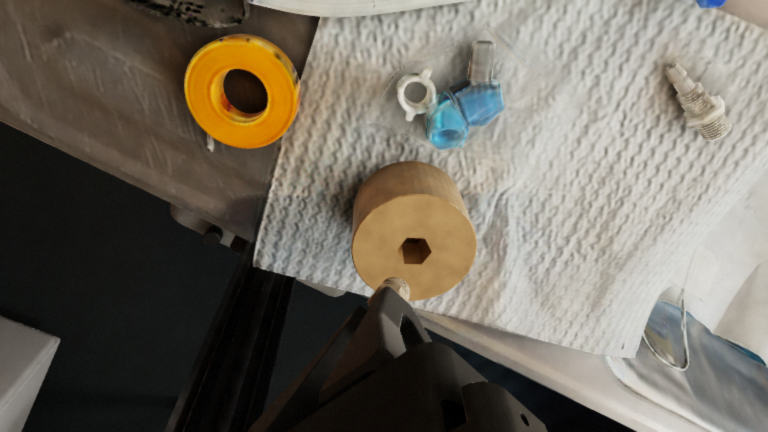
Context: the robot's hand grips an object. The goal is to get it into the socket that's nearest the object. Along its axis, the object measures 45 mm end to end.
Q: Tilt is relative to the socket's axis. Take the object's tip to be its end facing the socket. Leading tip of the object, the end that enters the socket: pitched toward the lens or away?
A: Away

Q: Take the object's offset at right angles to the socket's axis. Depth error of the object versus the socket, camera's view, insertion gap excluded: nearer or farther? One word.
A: nearer

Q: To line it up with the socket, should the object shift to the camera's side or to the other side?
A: the other side

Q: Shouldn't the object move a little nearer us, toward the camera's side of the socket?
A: No

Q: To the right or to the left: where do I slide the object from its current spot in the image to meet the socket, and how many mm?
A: To the right, 11.0 mm

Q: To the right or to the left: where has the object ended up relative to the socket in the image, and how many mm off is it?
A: To the left, 11.0 mm

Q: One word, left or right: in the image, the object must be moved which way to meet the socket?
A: right

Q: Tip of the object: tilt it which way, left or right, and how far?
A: 12.5° to the left

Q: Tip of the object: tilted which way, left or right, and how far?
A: 12.5° to the right

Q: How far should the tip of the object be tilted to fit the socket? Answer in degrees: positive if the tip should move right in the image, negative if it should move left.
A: -12.5°
